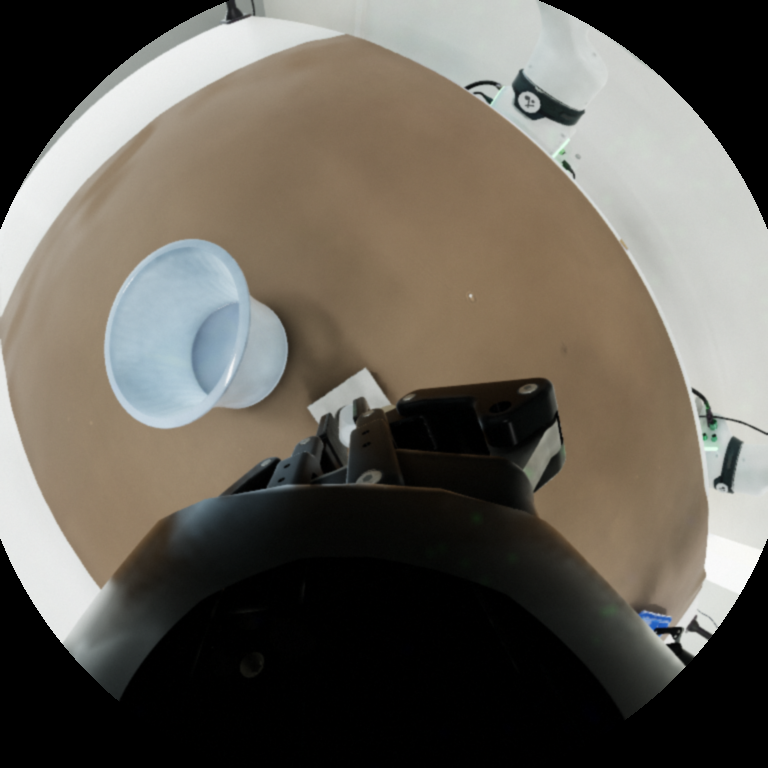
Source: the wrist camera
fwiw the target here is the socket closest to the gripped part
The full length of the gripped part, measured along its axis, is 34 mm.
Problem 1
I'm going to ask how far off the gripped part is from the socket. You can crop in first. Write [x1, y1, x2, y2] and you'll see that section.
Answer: [300, 380, 400, 480]
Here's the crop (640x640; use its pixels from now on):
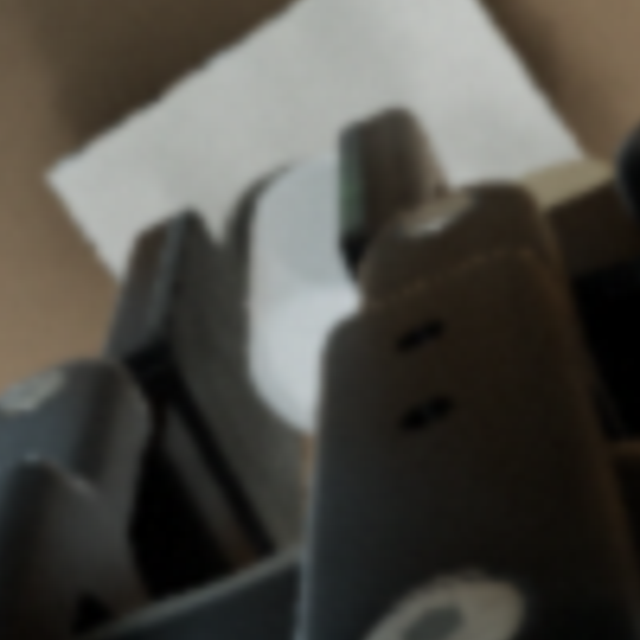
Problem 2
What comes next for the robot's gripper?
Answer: Swing the gripped part's tail end 14° toward the top of the picture, pivoting on its leading end. Shift the gripped part 2.7 mm to the left and 2.0 mm toward the bottom of the picture. Then push it straight in.
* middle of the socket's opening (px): (309, 245)
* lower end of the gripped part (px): (336, 227)
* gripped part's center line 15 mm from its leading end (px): (339, 280)
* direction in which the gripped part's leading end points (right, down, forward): [-0.13, -0.21, 0.97]
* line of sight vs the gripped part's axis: 19°
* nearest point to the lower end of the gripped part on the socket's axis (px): (308, 247)
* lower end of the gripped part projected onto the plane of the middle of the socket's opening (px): (336, 225)
